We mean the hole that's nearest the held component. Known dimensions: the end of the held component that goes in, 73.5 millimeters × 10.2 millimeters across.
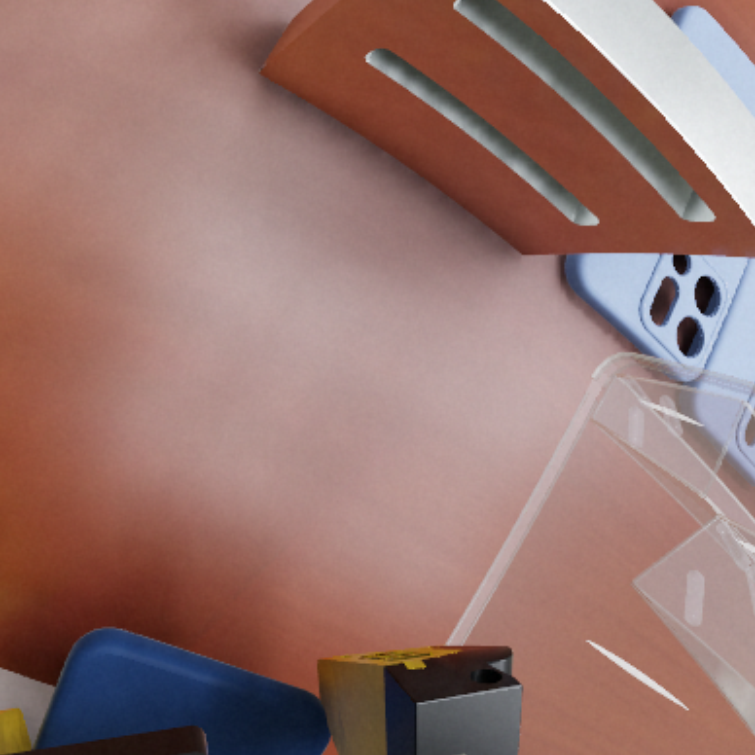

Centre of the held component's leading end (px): (221, 667)
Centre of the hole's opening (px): (491, 139)
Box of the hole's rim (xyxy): [361, 45, 603, 225]
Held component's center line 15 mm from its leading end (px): (197, 713)
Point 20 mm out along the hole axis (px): (460, 196)
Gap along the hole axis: 155 mm
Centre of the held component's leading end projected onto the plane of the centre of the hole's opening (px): (500, 139)
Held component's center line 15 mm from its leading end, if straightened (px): (194, 716)
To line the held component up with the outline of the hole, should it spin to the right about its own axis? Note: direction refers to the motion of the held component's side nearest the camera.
Yes
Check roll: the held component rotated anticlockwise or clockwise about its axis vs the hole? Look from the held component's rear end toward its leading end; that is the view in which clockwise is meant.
Anticlockwise
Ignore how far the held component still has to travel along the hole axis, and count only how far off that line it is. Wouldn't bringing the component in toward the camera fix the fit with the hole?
No
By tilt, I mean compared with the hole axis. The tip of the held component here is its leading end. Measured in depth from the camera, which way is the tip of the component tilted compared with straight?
Toward the camera
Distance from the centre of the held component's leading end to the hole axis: 3 mm
